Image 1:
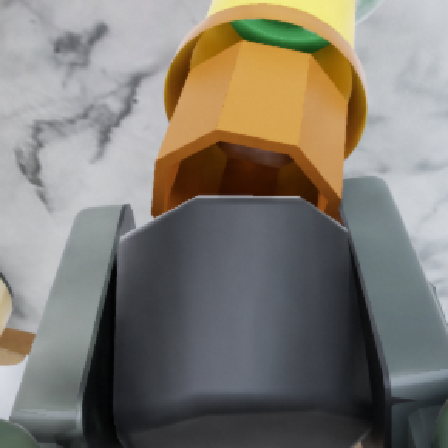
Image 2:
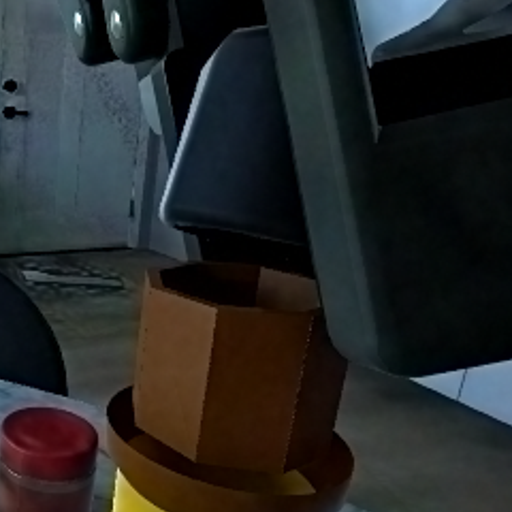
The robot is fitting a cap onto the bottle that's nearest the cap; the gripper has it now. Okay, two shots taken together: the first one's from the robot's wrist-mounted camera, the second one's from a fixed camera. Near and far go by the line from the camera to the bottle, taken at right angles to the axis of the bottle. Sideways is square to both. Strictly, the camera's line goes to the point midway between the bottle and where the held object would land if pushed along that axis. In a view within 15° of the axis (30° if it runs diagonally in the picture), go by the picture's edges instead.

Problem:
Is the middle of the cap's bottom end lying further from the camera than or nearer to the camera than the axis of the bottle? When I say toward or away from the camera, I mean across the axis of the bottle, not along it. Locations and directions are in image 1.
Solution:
Further
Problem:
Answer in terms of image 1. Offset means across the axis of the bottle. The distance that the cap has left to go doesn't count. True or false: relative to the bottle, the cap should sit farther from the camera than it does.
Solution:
False
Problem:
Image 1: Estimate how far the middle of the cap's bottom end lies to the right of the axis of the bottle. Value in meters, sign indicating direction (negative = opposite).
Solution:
0.0005
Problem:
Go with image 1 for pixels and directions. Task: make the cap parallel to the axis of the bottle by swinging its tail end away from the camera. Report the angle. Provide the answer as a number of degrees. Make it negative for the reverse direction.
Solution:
-11
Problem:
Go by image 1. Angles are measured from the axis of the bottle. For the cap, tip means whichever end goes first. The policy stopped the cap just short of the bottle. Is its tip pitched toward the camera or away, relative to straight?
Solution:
Its tip is pitched toward the camera.
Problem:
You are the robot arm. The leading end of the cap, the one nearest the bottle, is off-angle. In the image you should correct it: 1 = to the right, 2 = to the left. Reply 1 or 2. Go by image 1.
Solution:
1
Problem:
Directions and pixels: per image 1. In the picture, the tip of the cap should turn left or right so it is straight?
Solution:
right
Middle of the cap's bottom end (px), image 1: (236, 253)
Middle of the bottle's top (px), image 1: (242, 208)
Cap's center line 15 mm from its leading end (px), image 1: (244, 383)
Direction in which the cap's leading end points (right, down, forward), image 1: [-0.02, -0.77, 0.64]
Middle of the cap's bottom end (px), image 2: (276, 249)
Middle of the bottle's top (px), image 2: (243, 284)
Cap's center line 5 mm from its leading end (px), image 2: (290, 207)
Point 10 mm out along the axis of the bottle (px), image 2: (256, 198)
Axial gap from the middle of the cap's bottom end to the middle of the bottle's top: 0.0042 m
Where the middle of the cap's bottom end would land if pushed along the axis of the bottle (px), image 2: (270, 285)
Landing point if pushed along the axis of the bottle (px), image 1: (242, 226)
